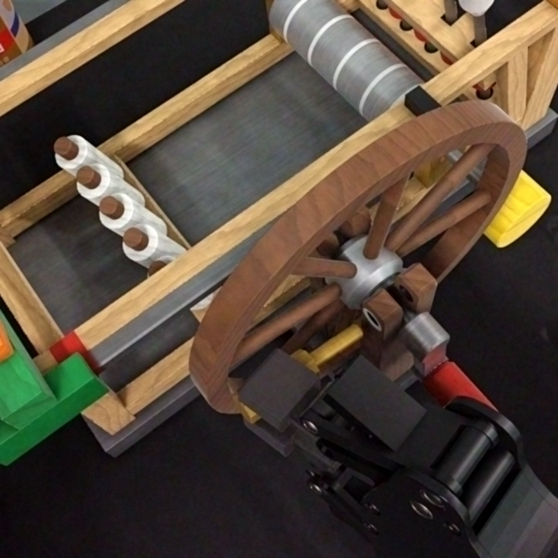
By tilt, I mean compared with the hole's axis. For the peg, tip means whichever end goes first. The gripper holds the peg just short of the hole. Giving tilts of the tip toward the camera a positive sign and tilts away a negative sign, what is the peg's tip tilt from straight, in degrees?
-9.2°
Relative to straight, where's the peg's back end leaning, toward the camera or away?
It's leaning toward the camera.
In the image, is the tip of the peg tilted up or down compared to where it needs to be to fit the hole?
down
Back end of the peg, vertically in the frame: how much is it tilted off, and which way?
3.3°, up
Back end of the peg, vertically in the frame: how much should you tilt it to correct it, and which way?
3.3°, down
